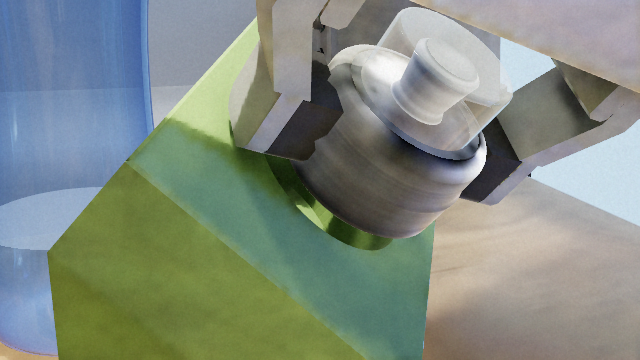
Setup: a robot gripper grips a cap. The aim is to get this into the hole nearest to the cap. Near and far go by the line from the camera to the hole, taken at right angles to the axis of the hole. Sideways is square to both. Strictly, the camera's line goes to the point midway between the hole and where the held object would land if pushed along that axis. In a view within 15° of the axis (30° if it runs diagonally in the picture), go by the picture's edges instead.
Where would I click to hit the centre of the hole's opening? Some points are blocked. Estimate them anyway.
(331, 174)
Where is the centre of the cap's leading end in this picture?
(359, 171)
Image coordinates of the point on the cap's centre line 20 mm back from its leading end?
(408, 111)
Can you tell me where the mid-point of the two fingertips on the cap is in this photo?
(363, 162)
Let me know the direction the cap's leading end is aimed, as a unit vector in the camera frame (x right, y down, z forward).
[-0.49, 0.64, 0.59]
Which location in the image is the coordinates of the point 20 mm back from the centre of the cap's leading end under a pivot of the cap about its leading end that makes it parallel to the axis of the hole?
(421, 116)
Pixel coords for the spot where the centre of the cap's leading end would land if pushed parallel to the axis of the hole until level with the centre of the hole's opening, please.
(343, 186)
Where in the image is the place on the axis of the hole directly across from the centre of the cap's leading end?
(347, 160)
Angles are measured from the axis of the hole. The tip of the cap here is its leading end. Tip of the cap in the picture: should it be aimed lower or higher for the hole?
higher
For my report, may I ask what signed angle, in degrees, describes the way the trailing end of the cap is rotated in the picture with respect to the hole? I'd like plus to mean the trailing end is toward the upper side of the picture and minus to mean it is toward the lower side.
+8°
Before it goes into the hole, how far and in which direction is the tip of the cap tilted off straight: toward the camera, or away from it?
8° away from the camera
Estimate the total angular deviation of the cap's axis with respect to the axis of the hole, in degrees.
11
